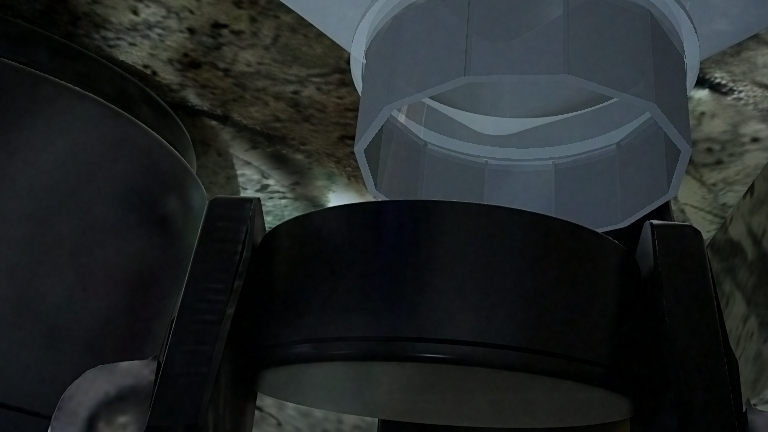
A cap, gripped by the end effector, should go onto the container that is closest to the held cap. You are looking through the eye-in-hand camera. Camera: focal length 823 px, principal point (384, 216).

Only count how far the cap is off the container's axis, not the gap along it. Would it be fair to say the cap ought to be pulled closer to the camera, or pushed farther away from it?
pulled

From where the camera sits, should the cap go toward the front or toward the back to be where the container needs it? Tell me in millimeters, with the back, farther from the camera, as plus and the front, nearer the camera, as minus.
-2.5 mm

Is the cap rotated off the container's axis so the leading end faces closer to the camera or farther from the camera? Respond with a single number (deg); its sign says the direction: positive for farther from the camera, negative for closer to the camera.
-6

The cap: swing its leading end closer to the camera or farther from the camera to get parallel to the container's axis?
Farther

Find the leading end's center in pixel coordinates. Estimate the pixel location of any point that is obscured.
(446, 269)

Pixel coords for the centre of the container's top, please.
(517, 172)

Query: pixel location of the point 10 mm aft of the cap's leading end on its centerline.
(442, 336)

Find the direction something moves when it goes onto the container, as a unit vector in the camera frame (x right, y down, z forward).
[0.09, -0.89, 0.45]

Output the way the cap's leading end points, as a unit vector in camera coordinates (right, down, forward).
[0.08, -0.93, 0.35]

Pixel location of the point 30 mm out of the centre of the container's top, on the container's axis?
(513, 365)

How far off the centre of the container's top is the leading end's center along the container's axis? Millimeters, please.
15.4 mm

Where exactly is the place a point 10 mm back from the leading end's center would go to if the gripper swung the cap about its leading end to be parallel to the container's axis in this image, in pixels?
(442, 334)

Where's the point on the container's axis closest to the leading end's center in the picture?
(515, 266)

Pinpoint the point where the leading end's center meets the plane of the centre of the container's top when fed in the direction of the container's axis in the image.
(452, 178)
